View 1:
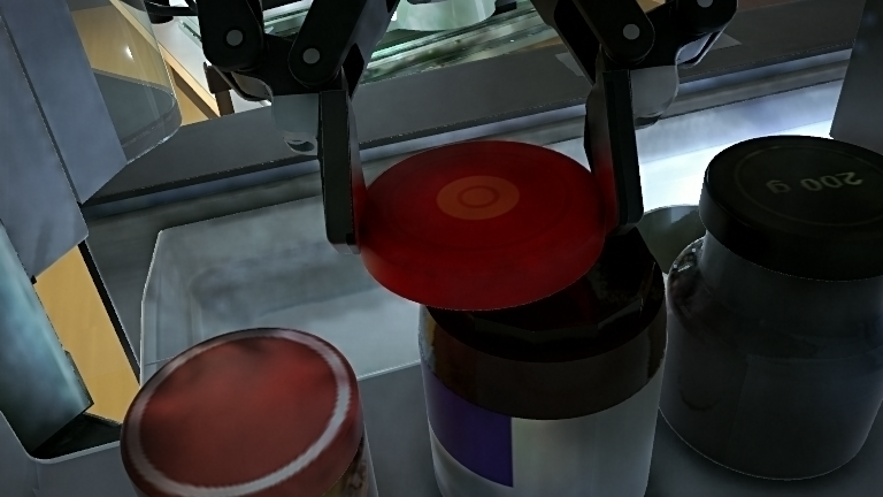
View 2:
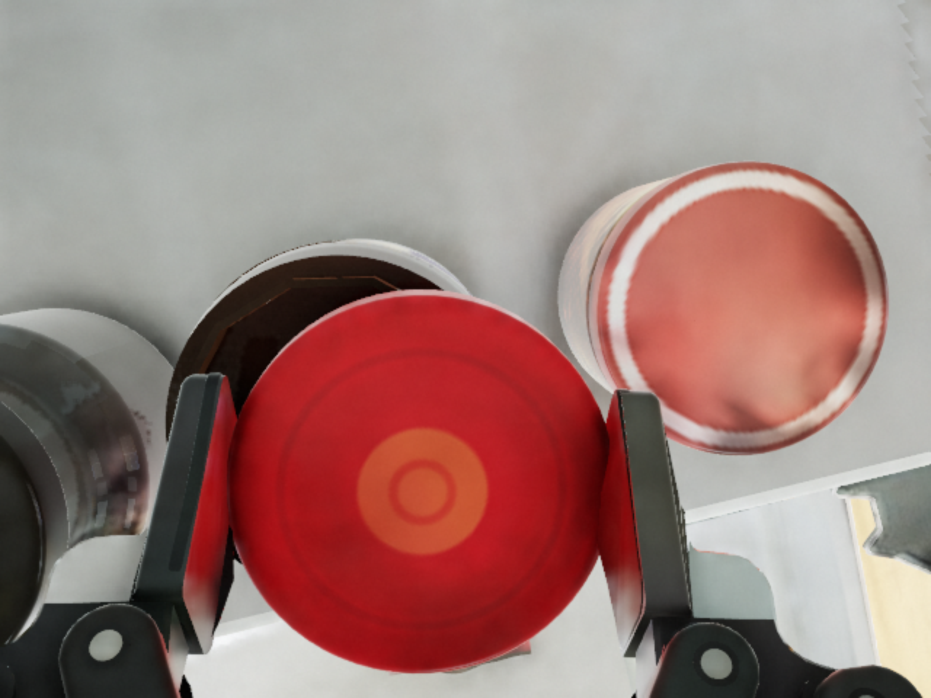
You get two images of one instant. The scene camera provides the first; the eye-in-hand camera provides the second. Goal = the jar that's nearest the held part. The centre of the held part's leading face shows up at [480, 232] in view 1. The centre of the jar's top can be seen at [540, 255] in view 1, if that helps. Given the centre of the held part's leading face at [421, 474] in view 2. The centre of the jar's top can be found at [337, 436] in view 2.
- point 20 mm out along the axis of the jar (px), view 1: [541, 190]
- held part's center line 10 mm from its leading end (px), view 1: [478, 200]
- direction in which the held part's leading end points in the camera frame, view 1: [0.09, 0.81, 0.58]
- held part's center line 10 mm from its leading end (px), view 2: [422, 490]
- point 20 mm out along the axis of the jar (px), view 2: [325, 462]
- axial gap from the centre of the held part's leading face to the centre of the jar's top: 5.1 mm
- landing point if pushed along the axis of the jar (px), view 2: [421, 467]
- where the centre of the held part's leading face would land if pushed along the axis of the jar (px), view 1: [481, 247]
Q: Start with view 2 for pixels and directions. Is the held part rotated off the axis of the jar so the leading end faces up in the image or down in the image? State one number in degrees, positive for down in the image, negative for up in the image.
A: -1
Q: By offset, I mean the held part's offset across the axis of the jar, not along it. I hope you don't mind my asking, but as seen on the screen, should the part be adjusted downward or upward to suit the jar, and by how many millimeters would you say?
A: Upward, 5.7 mm
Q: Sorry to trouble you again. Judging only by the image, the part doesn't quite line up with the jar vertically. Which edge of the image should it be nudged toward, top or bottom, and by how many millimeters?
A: Top, 5.7 mm
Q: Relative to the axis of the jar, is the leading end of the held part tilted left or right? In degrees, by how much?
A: left, 1°
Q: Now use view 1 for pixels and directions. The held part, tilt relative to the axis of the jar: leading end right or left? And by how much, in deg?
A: right, 1°
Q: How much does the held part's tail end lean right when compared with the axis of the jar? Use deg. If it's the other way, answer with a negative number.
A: -1
